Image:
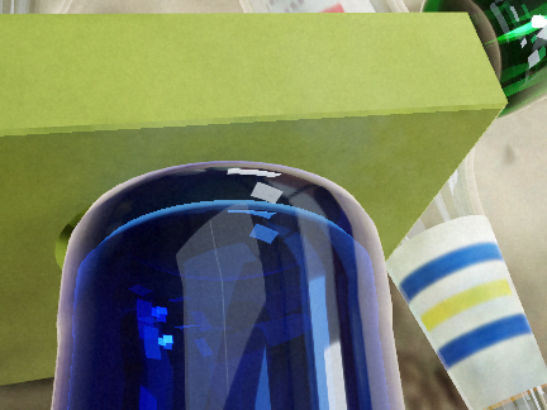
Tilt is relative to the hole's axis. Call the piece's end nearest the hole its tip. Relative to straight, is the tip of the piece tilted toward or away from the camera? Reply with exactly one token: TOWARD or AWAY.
AWAY
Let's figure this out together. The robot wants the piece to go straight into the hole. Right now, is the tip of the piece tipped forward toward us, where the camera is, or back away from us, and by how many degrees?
Back away from us, 2 degrees.
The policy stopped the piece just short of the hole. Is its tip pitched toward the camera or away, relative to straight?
Its tip is pitched away from the camera.
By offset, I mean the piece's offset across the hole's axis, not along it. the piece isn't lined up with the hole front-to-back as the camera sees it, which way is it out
forward, toward the camera
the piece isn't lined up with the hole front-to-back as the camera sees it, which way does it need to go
back, away from the camera
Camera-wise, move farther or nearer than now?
Farther
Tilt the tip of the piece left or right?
Left
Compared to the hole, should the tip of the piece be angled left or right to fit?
Left.
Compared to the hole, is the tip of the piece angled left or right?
Right.
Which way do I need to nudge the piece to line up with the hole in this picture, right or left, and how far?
Left, 5.3 mm
